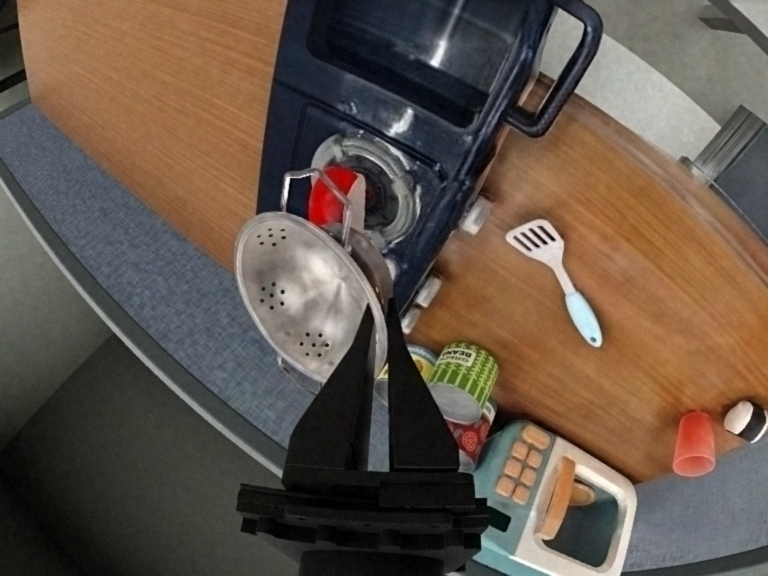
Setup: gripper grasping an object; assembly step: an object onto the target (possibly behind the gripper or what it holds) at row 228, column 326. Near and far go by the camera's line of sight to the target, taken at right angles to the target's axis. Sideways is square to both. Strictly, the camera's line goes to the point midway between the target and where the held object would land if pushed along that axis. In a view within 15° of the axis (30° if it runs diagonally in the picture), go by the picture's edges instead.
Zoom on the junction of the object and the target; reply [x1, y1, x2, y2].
[230, 170, 450, 390]
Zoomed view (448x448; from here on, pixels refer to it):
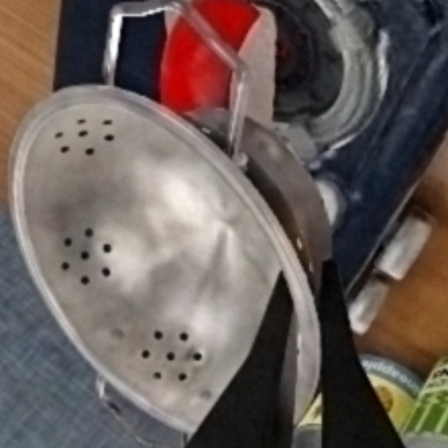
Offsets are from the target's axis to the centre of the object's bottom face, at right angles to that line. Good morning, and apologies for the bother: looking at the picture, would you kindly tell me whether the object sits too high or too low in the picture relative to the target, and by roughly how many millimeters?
Too low, by 27 mm
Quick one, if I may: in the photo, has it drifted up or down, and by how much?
Down, 27 mm
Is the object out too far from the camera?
No
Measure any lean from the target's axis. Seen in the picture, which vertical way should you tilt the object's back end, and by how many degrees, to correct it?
Down, 8°
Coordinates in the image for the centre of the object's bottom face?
(237, 212)
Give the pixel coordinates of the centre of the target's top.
(197, 119)
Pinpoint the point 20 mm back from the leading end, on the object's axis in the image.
(190, 247)
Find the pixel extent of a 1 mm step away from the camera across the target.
2.2
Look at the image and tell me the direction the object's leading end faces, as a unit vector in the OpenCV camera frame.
[0.53, -0.47, 0.71]
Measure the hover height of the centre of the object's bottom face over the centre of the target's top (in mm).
24
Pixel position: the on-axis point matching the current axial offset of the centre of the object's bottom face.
(149, 161)
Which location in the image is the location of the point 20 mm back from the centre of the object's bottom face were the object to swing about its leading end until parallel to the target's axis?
(195, 258)
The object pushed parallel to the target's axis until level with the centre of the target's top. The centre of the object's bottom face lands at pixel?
(281, 165)
